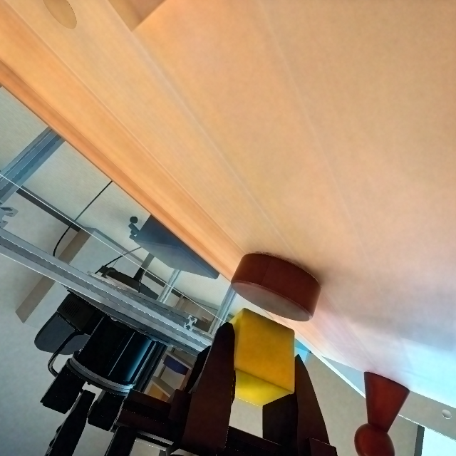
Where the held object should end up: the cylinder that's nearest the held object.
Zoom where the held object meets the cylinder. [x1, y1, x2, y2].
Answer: [190, 240, 340, 390]
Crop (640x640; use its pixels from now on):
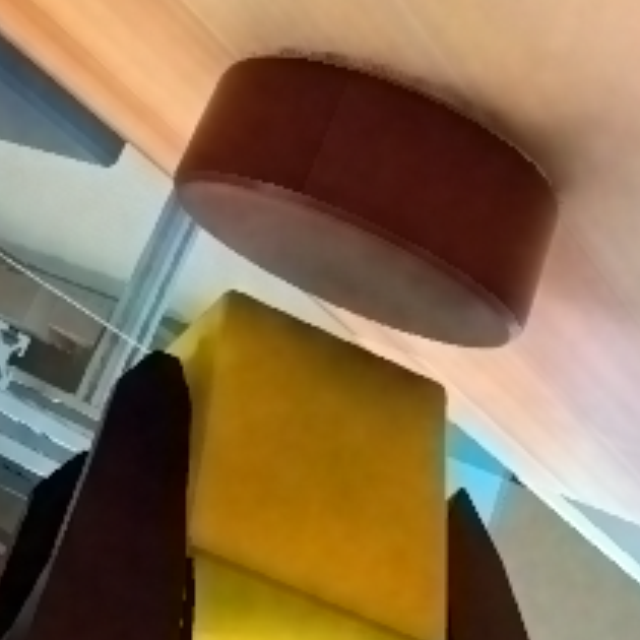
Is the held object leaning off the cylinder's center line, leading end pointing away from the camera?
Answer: Yes
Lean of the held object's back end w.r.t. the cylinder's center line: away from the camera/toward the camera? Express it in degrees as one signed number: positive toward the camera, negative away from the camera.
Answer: 23.9
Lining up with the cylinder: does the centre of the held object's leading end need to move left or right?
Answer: Right
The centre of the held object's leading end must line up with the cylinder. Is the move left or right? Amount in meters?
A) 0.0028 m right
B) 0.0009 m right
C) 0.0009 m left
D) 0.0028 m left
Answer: B
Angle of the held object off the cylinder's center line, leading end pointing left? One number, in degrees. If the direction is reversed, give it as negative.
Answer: 13.2
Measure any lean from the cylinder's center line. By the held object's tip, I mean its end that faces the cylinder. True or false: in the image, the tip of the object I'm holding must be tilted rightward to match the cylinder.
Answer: True
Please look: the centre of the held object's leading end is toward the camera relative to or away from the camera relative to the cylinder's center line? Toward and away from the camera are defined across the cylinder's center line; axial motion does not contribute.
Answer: Away
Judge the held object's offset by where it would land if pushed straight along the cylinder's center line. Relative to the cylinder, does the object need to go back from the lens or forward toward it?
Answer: Forward toward the lens, 17.0 mm.
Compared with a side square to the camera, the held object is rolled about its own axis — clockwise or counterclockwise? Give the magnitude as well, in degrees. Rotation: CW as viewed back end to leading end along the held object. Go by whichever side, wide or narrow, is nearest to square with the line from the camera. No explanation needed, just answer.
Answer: 25.7° clockwise
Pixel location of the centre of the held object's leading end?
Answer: (281, 383)
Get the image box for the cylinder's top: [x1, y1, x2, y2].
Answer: [169, 181, 516, 353]
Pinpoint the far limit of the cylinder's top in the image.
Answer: (320, 302)
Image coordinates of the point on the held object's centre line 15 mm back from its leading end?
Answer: (266, 504)
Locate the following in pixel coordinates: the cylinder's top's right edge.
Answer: (512, 350)
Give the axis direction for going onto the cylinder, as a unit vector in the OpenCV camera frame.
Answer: [0.43, -0.81, 0.39]
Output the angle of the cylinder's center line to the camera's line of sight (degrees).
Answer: 77.4
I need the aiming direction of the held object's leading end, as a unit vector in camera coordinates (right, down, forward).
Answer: [0.19, -0.63, 0.76]
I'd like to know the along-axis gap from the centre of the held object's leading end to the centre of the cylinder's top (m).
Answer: 0.0118
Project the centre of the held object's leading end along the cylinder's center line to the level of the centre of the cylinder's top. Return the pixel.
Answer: (316, 294)
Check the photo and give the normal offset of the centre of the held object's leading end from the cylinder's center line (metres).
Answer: 0.0170
